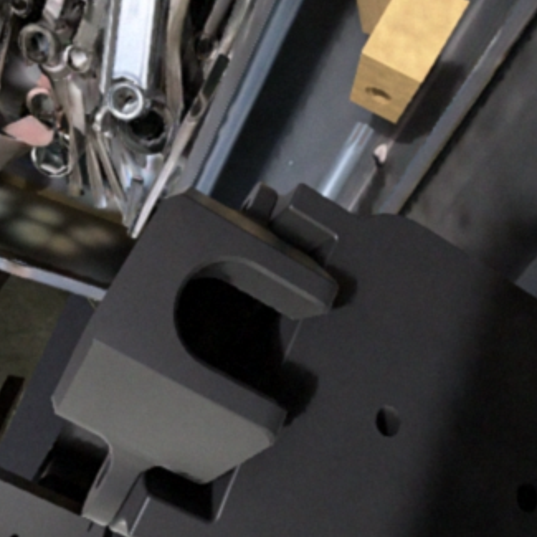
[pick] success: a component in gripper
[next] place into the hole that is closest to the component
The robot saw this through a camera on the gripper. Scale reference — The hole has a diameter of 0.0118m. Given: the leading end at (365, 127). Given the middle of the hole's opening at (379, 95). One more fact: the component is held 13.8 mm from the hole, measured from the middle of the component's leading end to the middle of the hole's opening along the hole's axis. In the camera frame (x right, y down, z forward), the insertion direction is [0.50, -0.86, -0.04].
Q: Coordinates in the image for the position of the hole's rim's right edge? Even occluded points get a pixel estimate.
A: (392, 103)

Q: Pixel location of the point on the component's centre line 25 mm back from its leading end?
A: (332, 183)

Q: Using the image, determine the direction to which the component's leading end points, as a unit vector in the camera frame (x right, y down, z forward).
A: [0.51, -0.86, 0.04]

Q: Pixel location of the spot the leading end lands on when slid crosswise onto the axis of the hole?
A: (360, 127)

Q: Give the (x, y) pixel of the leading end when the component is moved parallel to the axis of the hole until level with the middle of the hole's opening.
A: (384, 95)

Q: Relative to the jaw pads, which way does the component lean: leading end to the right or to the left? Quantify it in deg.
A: right, 1°

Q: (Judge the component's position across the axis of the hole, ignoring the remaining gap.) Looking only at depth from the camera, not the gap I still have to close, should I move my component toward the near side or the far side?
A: Toward the far side.
